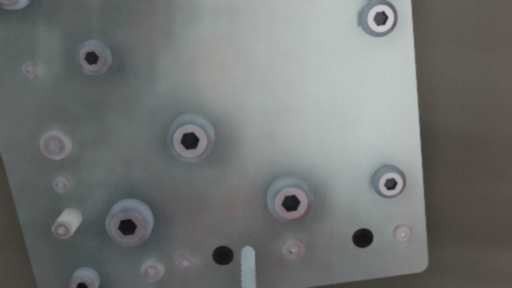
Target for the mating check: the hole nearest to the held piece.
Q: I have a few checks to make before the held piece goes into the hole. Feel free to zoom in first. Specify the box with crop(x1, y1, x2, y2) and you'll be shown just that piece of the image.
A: crop(160, 68, 380, 288)
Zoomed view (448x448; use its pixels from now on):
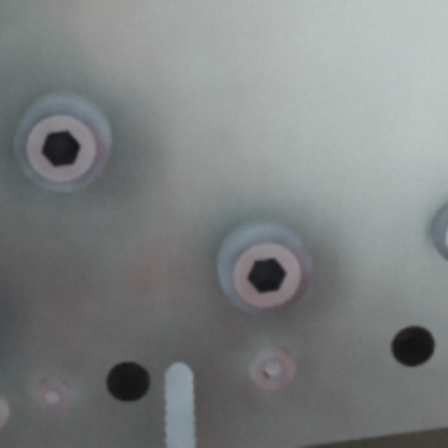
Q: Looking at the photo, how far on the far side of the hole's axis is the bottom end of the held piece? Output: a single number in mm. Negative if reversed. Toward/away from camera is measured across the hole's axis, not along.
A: -12.5
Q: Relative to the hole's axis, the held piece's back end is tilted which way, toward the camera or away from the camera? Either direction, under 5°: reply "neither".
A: Away
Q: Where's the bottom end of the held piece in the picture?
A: [178, 372]
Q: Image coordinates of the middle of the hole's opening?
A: [128, 381]
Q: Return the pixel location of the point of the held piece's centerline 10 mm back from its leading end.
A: [180, 427]
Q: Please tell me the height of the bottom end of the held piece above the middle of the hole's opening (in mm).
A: 22.9
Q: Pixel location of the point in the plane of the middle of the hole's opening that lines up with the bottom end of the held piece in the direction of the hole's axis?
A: [175, 299]
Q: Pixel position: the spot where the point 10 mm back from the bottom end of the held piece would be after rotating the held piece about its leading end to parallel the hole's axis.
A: [180, 412]
